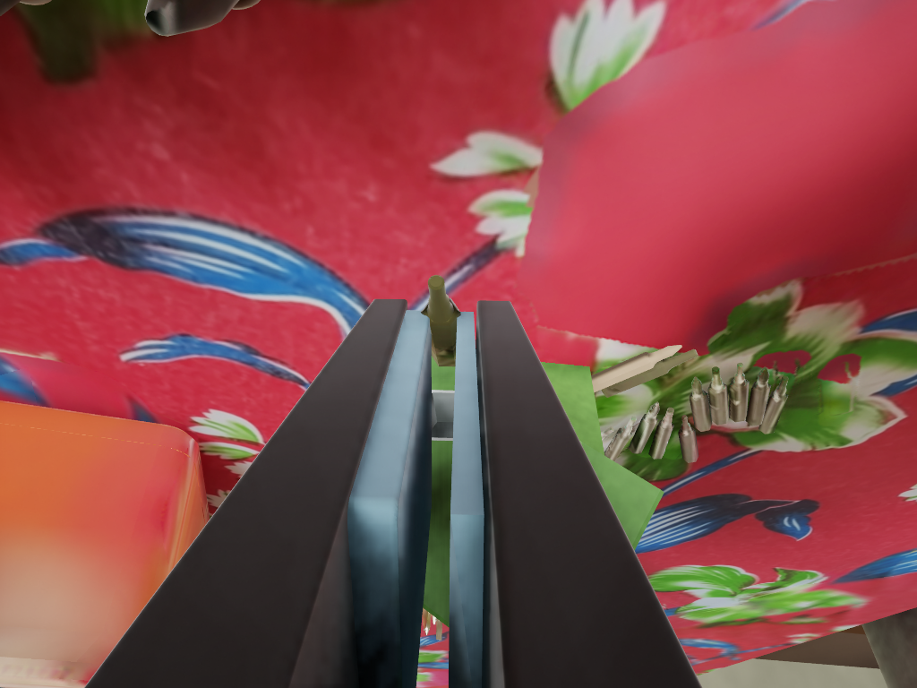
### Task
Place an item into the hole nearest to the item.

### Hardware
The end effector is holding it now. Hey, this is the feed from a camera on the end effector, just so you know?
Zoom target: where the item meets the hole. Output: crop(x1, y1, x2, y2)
crop(290, 190, 620, 520)
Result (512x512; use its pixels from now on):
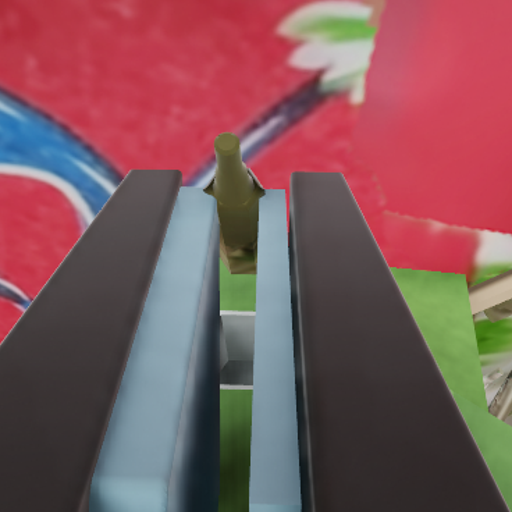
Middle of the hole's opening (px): [245, 349]
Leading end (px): [244, 257]
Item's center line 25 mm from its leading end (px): [226, 141]
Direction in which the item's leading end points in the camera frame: [0.03, 0.33, 0.94]
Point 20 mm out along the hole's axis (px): [236, 270]
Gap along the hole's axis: 14.9 mm
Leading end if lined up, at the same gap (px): [239, 293]
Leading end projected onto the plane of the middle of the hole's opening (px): [249, 317]

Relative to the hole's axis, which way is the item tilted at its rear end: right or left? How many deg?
Left, 1°

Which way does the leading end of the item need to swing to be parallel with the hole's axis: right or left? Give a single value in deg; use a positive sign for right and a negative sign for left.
-1

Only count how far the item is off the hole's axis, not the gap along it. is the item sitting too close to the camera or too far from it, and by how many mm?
too far from the camera, 3.7 mm

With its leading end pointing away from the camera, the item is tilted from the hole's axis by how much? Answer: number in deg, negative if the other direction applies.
8

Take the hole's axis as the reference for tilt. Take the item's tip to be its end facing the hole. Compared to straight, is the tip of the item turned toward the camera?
No
